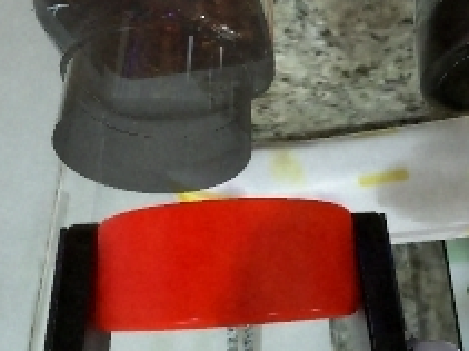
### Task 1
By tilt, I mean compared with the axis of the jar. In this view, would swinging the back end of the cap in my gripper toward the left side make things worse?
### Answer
No
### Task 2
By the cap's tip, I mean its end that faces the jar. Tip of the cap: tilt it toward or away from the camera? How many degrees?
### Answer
Away, 13°
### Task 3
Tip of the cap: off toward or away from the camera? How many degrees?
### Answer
Toward, 13°
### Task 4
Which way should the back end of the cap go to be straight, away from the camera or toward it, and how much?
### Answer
Toward the camera, 13 degrees.
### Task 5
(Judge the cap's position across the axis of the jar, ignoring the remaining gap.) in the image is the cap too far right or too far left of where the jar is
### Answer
too far right
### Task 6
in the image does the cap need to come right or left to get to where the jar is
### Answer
left
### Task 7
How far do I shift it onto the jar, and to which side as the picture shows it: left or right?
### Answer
18 mm to the left
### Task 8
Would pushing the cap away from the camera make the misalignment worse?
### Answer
No
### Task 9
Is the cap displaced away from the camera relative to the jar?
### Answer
No
